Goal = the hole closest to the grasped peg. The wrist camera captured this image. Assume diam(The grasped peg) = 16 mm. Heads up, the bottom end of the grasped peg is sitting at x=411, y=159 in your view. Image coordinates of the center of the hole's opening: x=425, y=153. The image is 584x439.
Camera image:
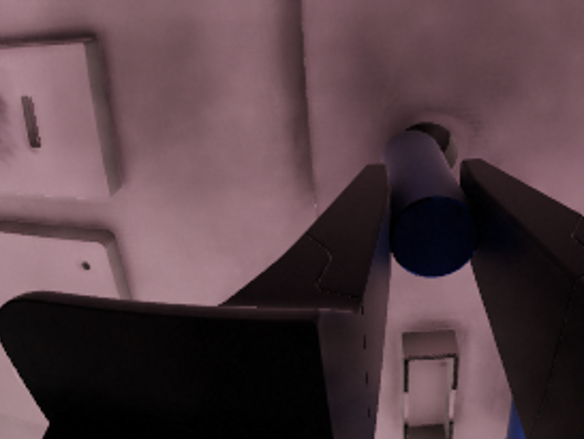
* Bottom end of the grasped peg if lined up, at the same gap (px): x=426, y=156
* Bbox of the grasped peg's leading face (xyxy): [380, 129, 441, 187]

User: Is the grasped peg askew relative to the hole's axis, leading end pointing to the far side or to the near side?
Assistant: Far side

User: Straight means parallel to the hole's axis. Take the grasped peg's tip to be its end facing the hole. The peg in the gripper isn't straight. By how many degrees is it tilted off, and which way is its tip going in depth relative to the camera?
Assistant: 6°, tip away from the camera
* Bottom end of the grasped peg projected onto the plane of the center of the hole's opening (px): x=410, y=156
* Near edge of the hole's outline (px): x=418, y=123
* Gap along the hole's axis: 2.2 mm
